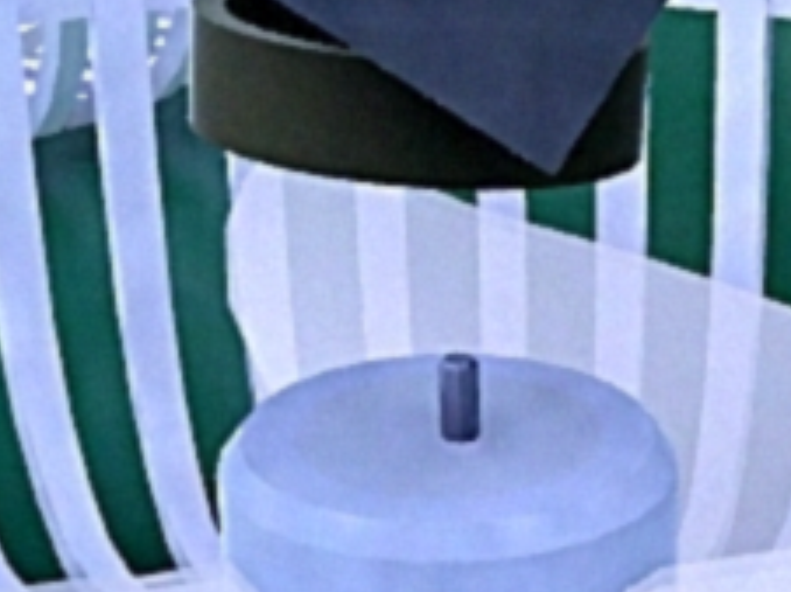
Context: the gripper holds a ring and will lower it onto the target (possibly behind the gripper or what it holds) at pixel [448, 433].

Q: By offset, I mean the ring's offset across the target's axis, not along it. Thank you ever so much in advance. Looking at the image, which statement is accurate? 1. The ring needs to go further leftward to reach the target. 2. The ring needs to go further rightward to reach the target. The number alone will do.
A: 2
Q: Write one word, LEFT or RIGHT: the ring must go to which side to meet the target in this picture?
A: RIGHT
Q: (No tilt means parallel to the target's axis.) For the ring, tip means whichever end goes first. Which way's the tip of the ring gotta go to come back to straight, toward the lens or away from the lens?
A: Away
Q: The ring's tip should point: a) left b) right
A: b
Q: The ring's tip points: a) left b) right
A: a
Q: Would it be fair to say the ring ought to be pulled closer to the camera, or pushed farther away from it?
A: pulled
